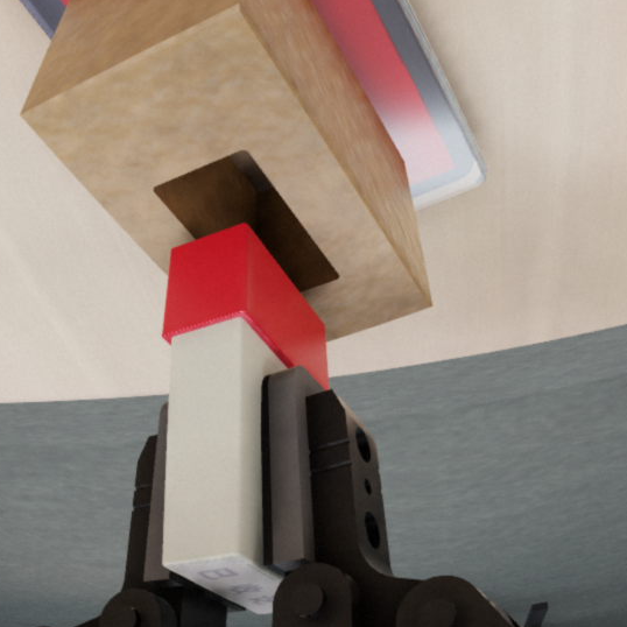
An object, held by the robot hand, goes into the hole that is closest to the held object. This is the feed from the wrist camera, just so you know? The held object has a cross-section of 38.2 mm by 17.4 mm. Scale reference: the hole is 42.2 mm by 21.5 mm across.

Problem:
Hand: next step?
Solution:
Move the object 10.4 mm toward the viewer. Then slide it straight in.
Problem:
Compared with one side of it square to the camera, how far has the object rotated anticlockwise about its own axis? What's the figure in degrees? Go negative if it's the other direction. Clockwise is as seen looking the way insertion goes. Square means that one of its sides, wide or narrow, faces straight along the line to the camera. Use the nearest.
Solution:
28
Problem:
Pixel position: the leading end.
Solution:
(252, 289)
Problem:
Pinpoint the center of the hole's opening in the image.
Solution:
(251, 236)
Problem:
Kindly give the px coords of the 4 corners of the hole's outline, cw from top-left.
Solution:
(150, 188), (245, 148), (341, 277), (255, 307)
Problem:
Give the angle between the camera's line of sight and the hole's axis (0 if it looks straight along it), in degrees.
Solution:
46°
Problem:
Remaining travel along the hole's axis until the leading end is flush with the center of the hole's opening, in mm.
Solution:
5.8 mm
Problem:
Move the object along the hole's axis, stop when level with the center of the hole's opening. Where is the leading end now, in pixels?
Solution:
(252, 269)
